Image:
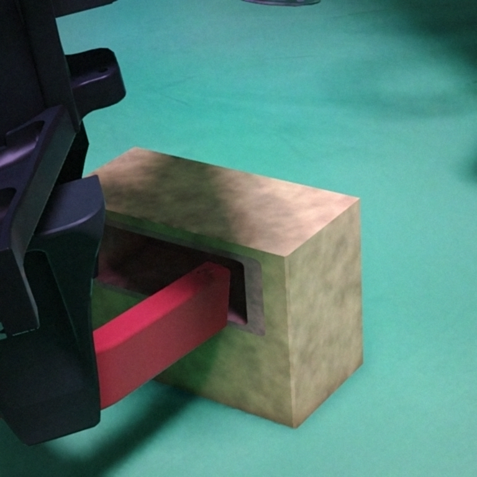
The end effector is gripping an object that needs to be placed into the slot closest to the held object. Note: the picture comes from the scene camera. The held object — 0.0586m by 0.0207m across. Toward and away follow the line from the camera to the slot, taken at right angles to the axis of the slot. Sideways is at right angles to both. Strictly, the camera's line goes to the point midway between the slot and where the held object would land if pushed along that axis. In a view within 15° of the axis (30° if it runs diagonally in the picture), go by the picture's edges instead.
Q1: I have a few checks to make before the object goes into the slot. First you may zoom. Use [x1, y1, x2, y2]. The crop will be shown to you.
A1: [80, 110, 360, 390]
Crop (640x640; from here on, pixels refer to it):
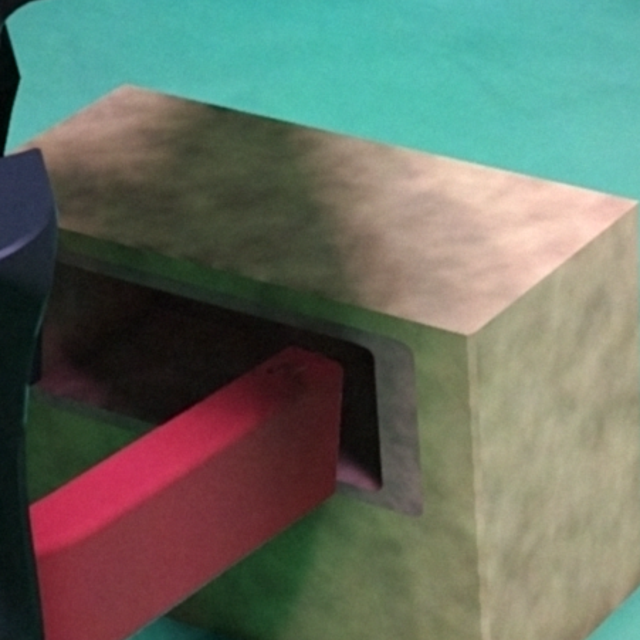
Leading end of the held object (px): (162, 362)
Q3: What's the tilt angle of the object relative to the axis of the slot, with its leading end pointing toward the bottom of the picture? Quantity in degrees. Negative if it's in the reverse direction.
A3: +3
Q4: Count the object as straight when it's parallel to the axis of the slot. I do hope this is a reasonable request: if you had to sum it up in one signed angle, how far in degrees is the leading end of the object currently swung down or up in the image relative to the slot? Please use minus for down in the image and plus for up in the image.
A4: -3°
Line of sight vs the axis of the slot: 48°
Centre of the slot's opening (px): (196, 369)
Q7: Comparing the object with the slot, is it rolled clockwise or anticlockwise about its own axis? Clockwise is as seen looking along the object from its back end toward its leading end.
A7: Clockwise
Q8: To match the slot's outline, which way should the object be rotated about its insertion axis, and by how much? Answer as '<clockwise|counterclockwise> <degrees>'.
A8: counterclockwise 5
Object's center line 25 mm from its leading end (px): (45, 432)
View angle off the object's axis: 45°
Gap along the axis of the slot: 3.5 mm
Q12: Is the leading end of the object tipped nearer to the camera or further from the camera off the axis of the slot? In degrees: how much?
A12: Further, 3°
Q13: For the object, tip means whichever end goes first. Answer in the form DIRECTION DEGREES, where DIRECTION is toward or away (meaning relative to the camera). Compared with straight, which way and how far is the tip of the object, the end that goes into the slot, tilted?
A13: away 3
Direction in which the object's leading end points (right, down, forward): [0.56, -0.34, 0.76]
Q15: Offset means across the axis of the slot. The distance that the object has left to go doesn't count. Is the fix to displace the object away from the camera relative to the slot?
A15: No
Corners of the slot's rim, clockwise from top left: (18, 251), (373, 347), (383, 493), (35, 388)
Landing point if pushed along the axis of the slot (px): (178, 351)
